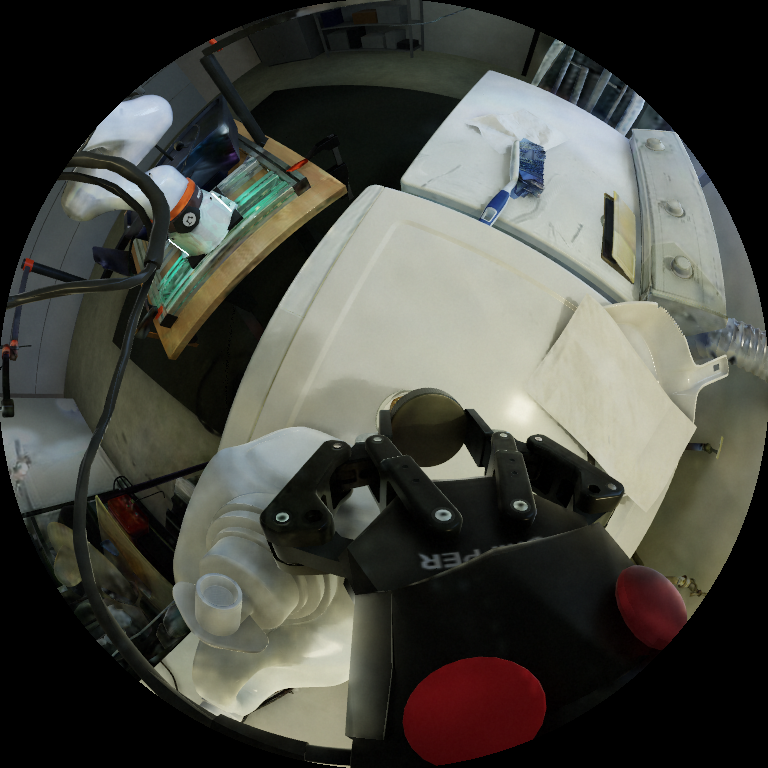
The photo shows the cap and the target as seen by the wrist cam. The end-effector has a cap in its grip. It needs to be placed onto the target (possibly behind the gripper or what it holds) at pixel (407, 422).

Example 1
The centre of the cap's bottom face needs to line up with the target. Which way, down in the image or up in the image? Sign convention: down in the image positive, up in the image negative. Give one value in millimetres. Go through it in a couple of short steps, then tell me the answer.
Leading end at [425, 424], target at [407, 422]
Gap along the axis ≈ 12.6 mm
Pushed straight on, it lands at [424, 422]
Its miss has a component of 0.3 px down in the image
Scale that way ≈ 1.4 px/mm
Offset = 0.3 / 1.4 = 0.2 mm
Answer: -0.2

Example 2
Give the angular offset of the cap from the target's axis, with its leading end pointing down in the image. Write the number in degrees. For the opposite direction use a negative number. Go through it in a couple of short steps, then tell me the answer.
Leading end at [425, 424]
10 mm back along its center line: [428, 430]
If it were straight, that would be at [426, 427]
The difference has a component of 3.9 px down in the image
At about 1.58 px/mm, that's 3.9 / 1.58 = 2.5 mm
Its rear end leans asin(2.5 / 10) = 14° that way, so its leading end points up in the image
Answer: -14

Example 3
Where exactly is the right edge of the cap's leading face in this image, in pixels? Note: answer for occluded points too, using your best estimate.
[462, 422]

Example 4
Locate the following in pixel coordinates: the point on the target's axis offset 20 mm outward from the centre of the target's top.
[406, 426]

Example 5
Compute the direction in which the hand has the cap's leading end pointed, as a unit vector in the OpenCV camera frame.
[-0.04, -0.22, 0.97]

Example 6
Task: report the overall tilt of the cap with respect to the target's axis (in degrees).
16 degrees
